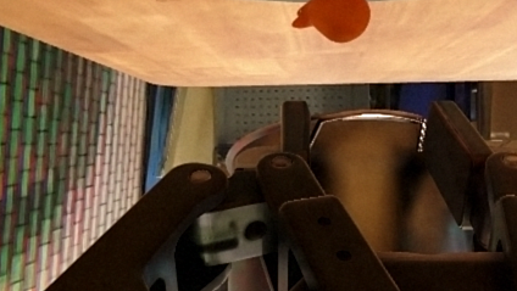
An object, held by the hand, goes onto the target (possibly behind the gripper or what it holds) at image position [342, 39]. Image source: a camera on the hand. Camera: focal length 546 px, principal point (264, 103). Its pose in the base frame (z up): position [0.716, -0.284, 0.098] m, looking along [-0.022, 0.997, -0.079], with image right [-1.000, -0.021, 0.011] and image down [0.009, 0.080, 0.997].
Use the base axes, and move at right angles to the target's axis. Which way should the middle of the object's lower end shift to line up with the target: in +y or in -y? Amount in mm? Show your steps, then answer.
Move right ≈ -0.2 mm, along [-0.99, -0.17, 0.00]
Move away from the camera ≈ -1.5 mm, along [-0.17, 0.99, 0.00]
y: -0.2 × -0.17 + -1.5 × 0.99 = -1.5 mm
Answer: -y, 1.5 mm
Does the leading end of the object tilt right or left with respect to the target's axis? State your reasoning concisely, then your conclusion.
Leading end at (345, 162)
10 mm back along its center line: (346, 185)
If it were straight, that would be at (345, 187)
The difference has a component of 1.1 px right
At about 2.54 px/mm, that's 1.1 / 2.54 = 0.4 mm
Its back end leans asin(0.4 / 10) = 2° that way, so its leading end points left
Answer: left
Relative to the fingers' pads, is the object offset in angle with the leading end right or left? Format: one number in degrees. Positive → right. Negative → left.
0
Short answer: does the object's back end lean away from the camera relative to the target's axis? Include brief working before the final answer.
If it were straight, the object would be seen about 92° from end-on
It's seen about 69° from end-on
Its back end leans 92 - 69 = 23° towards the camera, so its leading end points away from the camera
Answer: no
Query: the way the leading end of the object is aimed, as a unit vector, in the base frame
[-0.02, 0.38, -0.92]
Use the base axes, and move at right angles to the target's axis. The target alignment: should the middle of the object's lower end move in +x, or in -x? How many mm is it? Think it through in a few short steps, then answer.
Move right ≈ -0.2 mm, along [-0.99, -0.17, 0.00]
Move away from the camera ≈ -1.5 mm, along [-0.17, 0.99, 0.00]
x: -0.2 × -0.99 + -1.5 × -0.17 = 0.5 mm
Answer: +x, 0.5 mm
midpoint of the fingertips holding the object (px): (364, 127)
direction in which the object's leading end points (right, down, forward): [0.00, -0.89, 0.45]
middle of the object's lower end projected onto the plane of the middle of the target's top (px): (342, 40)
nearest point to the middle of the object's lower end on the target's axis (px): (344, 162)
